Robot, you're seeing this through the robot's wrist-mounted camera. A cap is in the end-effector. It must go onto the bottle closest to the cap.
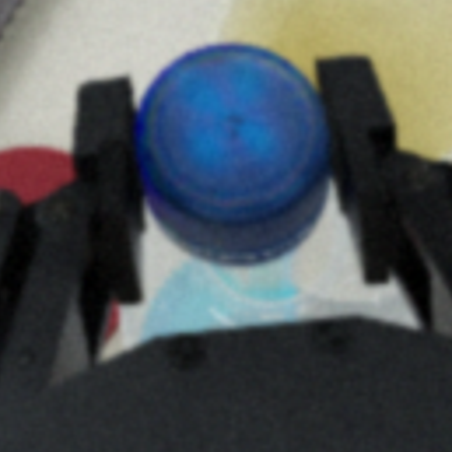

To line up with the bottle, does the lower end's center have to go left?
No
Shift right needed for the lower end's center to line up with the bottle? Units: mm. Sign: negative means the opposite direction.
+5.0
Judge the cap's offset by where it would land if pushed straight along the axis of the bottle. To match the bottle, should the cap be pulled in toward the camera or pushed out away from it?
Pushed out
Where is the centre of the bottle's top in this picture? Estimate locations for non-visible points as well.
(264,195)
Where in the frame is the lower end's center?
(234,173)
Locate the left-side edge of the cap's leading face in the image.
(142,175)
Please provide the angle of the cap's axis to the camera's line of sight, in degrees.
25°
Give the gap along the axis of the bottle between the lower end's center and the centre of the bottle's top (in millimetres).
23.2 mm
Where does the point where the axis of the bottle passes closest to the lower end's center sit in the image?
(261,134)
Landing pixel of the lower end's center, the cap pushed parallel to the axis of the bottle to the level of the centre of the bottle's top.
(239,232)
